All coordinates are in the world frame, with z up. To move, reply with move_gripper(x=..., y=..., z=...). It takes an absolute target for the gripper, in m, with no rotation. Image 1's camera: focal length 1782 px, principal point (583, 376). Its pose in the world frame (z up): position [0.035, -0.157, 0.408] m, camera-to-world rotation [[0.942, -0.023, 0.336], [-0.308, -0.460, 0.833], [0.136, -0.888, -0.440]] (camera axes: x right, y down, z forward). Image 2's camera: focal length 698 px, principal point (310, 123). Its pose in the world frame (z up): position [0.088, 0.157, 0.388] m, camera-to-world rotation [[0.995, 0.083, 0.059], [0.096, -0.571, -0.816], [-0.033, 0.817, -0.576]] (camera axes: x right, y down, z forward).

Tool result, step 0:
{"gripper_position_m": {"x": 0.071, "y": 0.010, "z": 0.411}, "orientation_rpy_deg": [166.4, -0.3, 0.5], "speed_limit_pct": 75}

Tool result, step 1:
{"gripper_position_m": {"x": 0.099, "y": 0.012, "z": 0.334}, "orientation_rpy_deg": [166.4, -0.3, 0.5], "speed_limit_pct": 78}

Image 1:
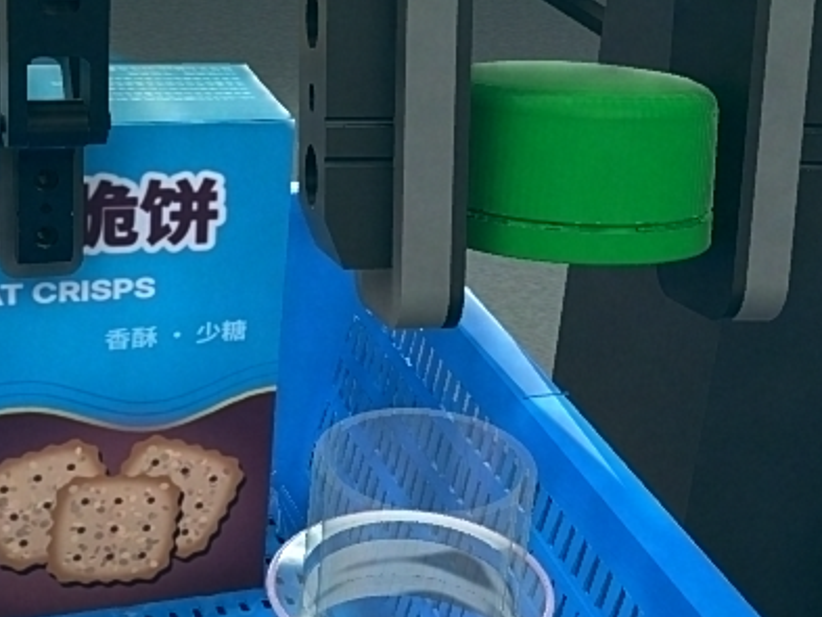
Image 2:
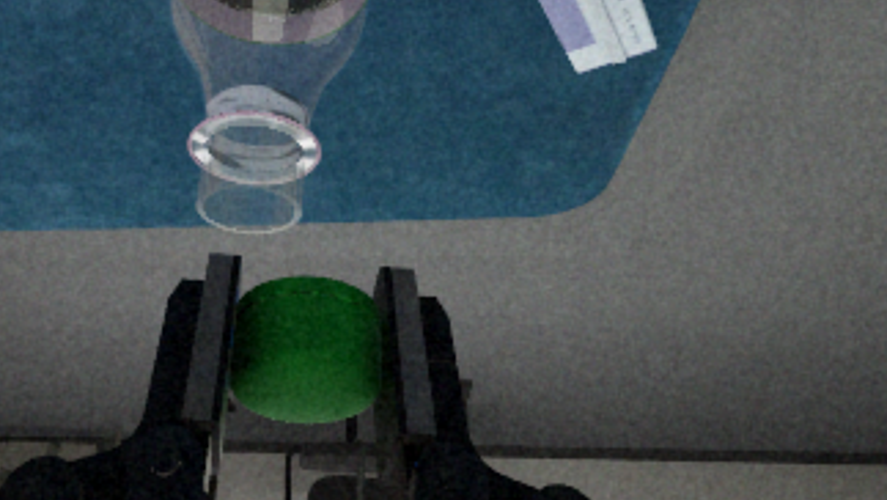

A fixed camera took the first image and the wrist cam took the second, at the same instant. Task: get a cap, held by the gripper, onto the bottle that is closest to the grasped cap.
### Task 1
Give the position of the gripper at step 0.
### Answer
{"x": 0.071, "y": 0.010, "z": 0.411}

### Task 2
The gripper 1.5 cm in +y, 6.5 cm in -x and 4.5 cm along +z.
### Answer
move_gripper(x=0.034, y=0.027, z=0.379)
